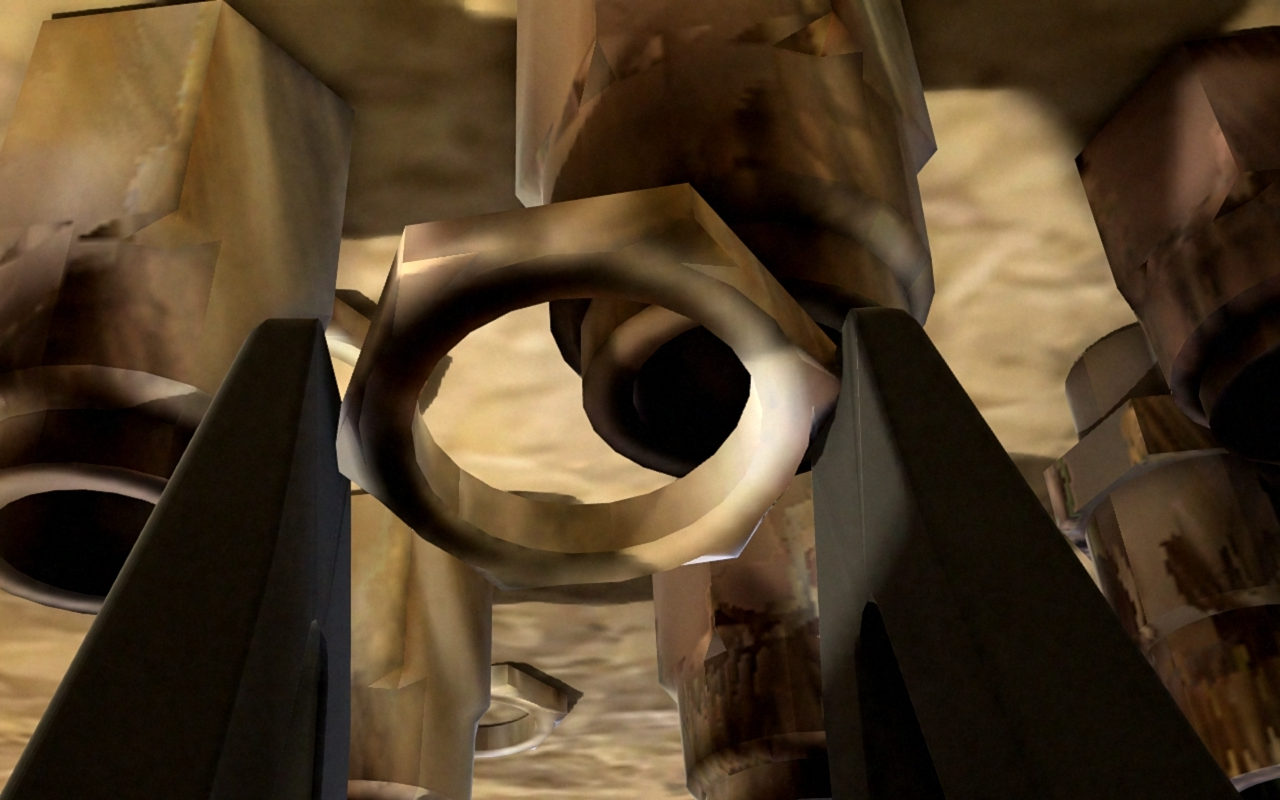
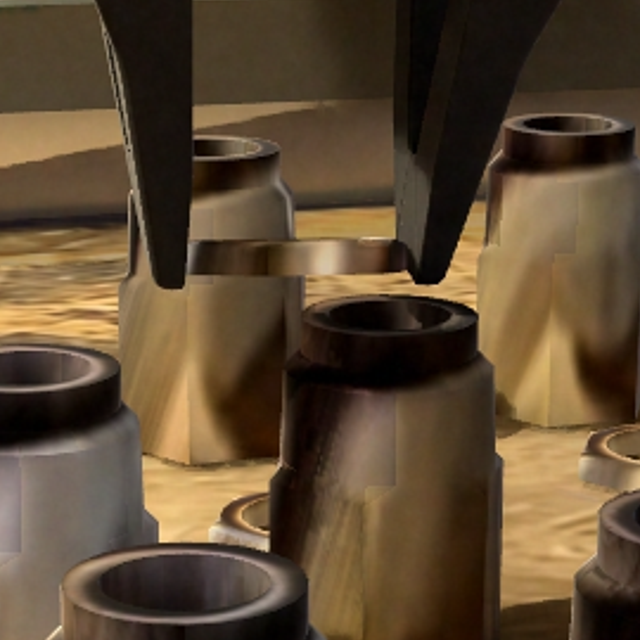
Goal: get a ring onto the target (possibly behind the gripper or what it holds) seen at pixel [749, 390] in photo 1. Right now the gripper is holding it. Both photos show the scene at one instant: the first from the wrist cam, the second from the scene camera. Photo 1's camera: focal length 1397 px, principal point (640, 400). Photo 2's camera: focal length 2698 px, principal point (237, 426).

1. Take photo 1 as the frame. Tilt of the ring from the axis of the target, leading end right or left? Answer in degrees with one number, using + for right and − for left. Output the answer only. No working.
-2
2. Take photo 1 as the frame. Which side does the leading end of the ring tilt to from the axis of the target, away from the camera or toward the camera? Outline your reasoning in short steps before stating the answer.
Leading end at (585, 387)
10 mm back along its center line: (594, 515)
If it were straight, that would be at (589, 538)
The difference has a component of 19.9 px toward the camera
At about 10.13 px/mm, that's 19.9 / 10.13 = 2.0 mm
Its rear end leans asin(2.0 / 10) = 12° that way, so its leading end points away from the camera
Final answer: away
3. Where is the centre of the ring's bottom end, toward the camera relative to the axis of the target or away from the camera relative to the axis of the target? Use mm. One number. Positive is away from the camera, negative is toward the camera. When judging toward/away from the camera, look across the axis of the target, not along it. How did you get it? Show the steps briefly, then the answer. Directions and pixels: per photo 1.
Photo 1: leading end at (585, 387), target at (749, 390)
Photo 2: leading end at (294, 273), target at (389, 314)
Let g be the gap along the axis, d the offset away from photo 1's camera, and s the offset to the right in photo 1
s ≈ -9.8 mm
In photo 1 it looks -1.2 mm out along the axis: 0.8 g + 0.6 d + 0.04 s = -1.2
In photo 2 it looks 4.9 mm out along the axis: 0.97 g - 0.23 d + 0.07 s = 4.9
Solving: g = 4.1 mm, d = -6.9 mm
Final answer: -6.9
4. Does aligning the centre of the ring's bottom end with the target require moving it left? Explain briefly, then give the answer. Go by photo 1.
Leading end at (585, 387), target at (749, 390)
Gap along the axis ≈ 4.1 mm
Pushed straight on, it lands at (583, 331)
Its miss has a component of 161.2 px left
Scale that way ≈ 16.49 px/mm
Offset = 161.2 / 16.49 = 9.8 mm
Final answer: no
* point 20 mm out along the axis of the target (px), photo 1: (784, 685)
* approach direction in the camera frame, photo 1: [-0.05, -0.80, 0.60]
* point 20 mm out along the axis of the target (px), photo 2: (391, 148)
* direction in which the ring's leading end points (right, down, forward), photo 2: [0.01, 1.00, 0.08]
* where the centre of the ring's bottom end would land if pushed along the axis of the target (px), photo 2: (294, 306)
